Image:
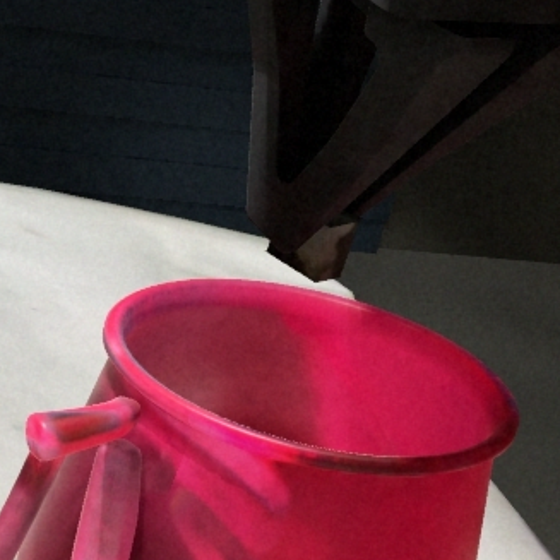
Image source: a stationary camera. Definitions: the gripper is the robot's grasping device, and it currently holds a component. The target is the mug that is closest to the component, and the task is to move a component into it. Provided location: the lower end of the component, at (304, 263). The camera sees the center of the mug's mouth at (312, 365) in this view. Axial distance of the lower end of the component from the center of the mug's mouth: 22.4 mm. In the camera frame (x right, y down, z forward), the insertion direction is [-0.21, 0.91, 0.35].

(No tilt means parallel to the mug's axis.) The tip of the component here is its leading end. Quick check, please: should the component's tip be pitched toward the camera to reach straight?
Yes
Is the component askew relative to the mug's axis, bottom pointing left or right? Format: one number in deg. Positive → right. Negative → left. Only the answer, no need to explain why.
-3.3
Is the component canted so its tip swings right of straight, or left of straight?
Left
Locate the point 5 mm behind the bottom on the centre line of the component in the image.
(311, 242)
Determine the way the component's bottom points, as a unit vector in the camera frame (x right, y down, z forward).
[-0.26, 0.88, 0.40]
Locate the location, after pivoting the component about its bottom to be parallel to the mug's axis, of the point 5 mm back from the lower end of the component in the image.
(310, 241)
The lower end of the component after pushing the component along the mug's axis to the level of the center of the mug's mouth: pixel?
(280, 357)
